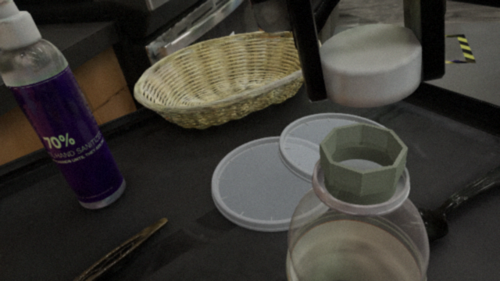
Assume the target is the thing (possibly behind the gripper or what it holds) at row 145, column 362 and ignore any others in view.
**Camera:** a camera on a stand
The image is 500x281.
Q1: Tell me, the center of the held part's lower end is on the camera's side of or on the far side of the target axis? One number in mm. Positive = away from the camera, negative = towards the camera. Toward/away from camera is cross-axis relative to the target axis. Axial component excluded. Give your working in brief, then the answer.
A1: Leading end at [368, 79], target at [362, 145]
Gap along the axis ≈ 15.2 mm
Pushed straight on, it lands at [366, 114]
Its miss has a component of 30.7 px away from the camera
Scale that way ≈ 1.55 px/mm
Offset = 30.7 / 1.55 = 19.8 mm
Answer: 19.8
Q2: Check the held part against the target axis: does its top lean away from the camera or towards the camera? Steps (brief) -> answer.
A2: Leading end at [368, 79]
10 mm back along its center line: [367, 55]
If it were straight, that would be at [370, 54]
The difference has a component of 1.2 px towards the camera
At about 1.18 px/mm, that's 1.2 / 1.18 = 1.0 mm
Its top leans asin(1.0 / 10) = 6° that way, so its leading end points away from the camera
Answer: towards
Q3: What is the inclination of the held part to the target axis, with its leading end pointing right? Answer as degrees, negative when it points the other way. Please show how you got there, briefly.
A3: Leading end at [368, 79]
10 mm back along its center line: [367, 55]
If it were straight, that would be at [370, 54]
The difference has a component of 3.1 px left
At about 3.03 px/mm, that's 3.1 / 3.03 = 1.0 mm
Its top leans asin(1.0 / 10) = 6° that way, so its leading end points right
Answer: 6
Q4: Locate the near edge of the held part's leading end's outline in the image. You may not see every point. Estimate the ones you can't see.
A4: [367, 108]
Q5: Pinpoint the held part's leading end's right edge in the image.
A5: [421, 76]
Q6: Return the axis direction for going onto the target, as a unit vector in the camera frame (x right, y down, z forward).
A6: [0.14, 0.80, 0.59]
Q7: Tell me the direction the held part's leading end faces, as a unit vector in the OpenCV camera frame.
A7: [0.26, 0.73, 0.63]
